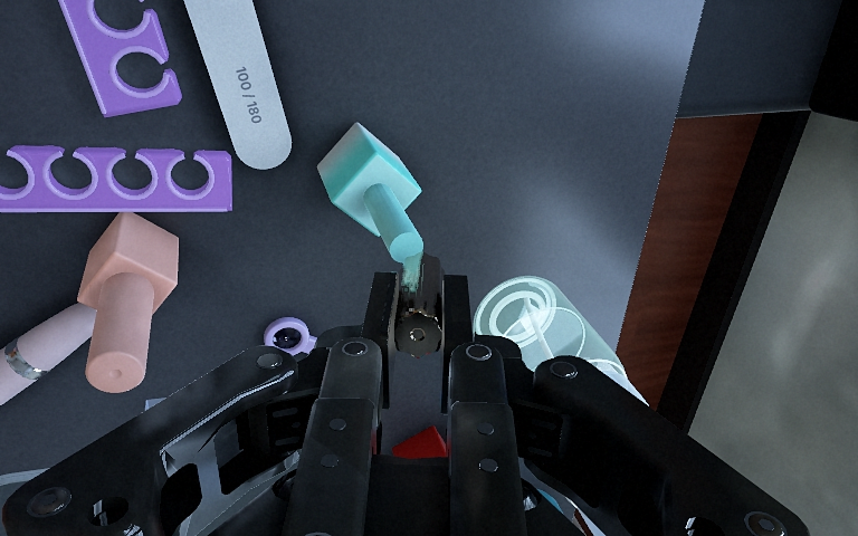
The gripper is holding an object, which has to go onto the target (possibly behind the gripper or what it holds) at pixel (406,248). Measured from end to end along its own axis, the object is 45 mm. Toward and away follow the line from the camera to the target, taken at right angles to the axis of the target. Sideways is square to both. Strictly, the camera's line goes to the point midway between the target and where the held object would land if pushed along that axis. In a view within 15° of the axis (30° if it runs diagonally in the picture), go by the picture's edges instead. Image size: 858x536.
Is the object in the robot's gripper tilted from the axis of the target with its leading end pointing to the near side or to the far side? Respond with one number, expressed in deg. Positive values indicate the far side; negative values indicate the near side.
+18

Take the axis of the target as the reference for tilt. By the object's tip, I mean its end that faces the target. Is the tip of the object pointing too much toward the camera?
No

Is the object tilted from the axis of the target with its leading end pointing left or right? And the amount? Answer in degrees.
12° right

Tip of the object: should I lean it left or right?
Left.

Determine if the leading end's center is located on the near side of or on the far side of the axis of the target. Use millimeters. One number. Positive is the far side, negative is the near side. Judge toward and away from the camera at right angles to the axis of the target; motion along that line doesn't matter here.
+6.4

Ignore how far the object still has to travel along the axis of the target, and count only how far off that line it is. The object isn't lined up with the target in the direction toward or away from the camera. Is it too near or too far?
Too far

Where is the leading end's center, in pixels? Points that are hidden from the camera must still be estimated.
(422, 273)

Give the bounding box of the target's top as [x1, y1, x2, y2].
[389, 232, 423, 263]

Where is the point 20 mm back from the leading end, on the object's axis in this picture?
(420, 297)

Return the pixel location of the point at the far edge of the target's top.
(413, 260)

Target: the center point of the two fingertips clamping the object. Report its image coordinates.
(419, 303)

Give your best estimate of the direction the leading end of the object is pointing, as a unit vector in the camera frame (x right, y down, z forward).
[0.02, -0.36, 0.93]

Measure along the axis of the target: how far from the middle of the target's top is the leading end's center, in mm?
8.2 mm

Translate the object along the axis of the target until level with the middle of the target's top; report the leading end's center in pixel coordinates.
(415, 261)

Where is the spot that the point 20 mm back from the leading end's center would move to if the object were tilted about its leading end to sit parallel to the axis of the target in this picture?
(440, 306)

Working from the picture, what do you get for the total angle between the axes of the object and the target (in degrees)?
21
